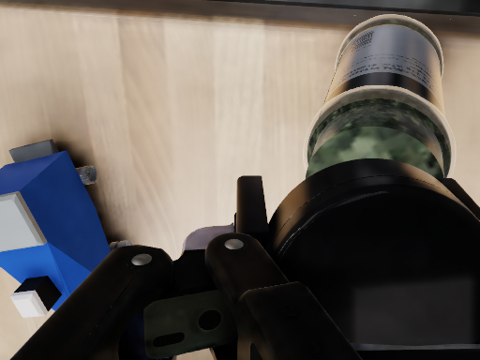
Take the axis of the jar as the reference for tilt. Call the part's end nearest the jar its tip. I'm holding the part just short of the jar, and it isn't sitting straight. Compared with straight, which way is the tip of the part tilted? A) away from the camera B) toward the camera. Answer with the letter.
A

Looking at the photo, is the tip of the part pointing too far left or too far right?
It's pointing too far left.

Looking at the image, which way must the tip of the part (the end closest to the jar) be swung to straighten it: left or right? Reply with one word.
right

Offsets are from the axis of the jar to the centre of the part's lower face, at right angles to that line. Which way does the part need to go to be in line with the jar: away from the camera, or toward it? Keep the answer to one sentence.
It needs to go away from the camera.

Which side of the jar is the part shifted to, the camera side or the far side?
The camera side, 4 mm.
